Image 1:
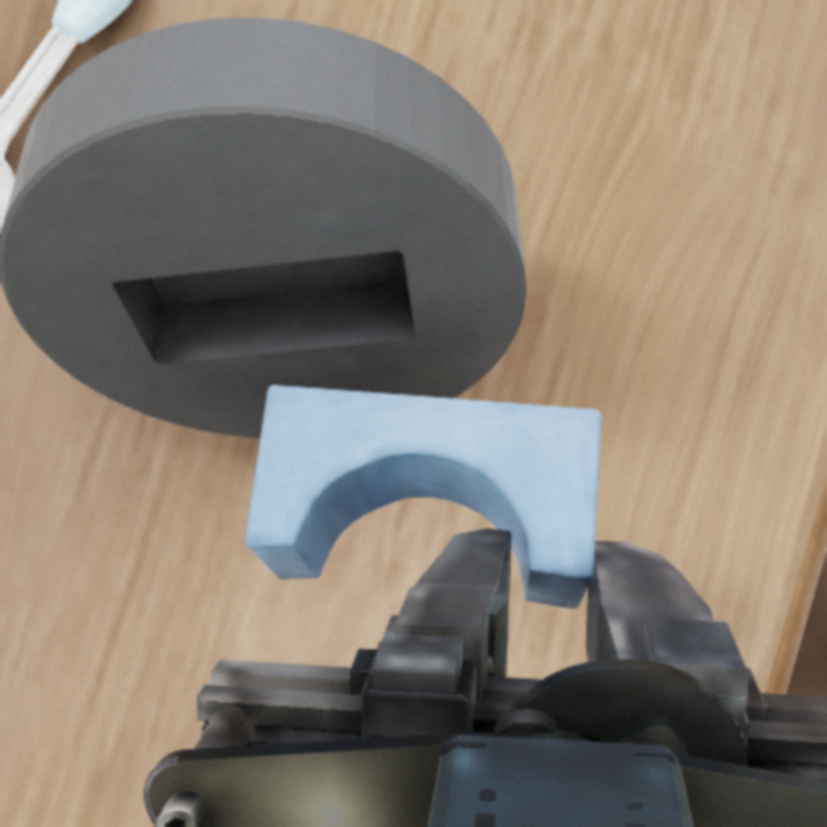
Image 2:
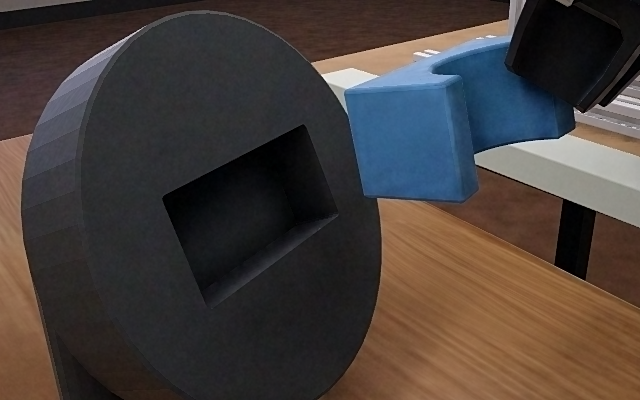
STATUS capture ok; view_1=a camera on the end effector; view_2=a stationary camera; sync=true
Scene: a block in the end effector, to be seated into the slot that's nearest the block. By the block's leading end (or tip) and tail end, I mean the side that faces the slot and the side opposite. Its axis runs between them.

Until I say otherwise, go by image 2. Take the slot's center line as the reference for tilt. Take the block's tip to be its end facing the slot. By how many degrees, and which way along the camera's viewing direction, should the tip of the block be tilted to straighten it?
9° toward the camera

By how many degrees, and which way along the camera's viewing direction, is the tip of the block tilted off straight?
9° away from the camera

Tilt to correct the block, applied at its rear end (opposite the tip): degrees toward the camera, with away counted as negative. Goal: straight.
-9°

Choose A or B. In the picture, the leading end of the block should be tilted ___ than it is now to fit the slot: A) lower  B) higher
A

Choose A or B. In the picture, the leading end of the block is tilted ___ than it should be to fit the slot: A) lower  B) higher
B

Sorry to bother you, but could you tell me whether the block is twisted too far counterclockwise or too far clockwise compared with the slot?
Clockwise

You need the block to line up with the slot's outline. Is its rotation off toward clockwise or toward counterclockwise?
It's off toward clockwise.

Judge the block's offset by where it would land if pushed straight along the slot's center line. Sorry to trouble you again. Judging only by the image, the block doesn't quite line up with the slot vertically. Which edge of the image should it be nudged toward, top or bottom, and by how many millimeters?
Bottom, 13.0 mm

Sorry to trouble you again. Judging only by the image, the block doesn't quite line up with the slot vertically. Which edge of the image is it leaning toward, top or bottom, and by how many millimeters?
Top, 13.0 mm

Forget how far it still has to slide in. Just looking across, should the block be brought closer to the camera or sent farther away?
closer

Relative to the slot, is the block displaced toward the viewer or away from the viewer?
Away from the viewer
